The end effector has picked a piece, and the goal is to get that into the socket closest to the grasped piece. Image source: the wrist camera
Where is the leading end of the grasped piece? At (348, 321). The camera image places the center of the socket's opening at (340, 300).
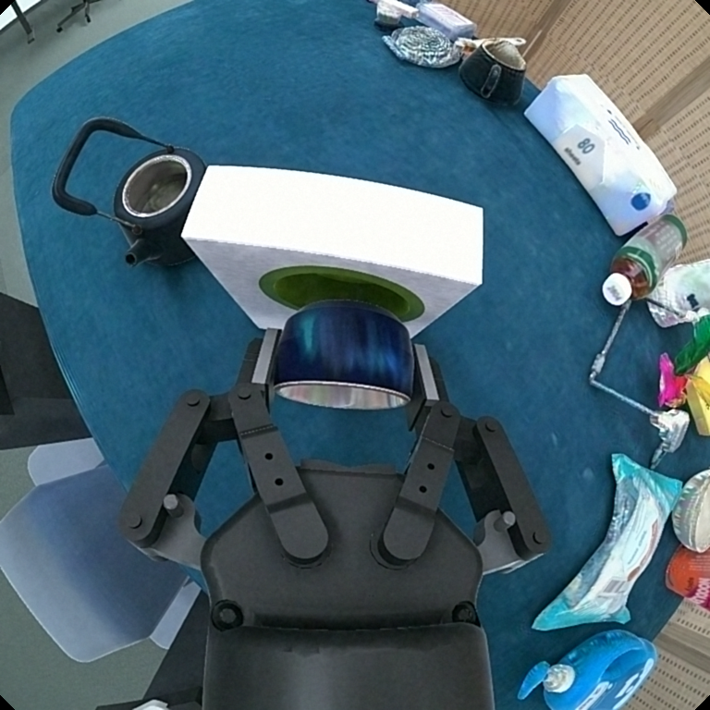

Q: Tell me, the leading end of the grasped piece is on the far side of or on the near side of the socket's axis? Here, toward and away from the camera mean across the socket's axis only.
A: Far side
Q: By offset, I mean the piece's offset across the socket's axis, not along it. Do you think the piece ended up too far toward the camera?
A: No
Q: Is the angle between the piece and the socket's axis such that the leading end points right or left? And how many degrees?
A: 4 deg left
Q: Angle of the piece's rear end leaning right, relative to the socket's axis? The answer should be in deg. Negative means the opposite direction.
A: 4
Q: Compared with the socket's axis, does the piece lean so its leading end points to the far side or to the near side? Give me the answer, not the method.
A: Far side
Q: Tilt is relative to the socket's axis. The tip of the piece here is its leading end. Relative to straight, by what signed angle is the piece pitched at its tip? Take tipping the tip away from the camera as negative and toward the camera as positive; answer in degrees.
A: -8°
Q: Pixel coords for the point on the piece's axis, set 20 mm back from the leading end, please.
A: (344, 362)
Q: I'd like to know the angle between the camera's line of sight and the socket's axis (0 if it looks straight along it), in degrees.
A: 73
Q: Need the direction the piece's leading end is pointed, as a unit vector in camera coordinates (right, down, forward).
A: [0.08, -0.95, 0.29]
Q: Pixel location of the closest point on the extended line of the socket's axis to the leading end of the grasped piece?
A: (337, 318)
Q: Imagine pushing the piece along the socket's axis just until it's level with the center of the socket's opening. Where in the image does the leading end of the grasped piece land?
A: (350, 304)
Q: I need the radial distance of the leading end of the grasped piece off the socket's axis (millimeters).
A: 6
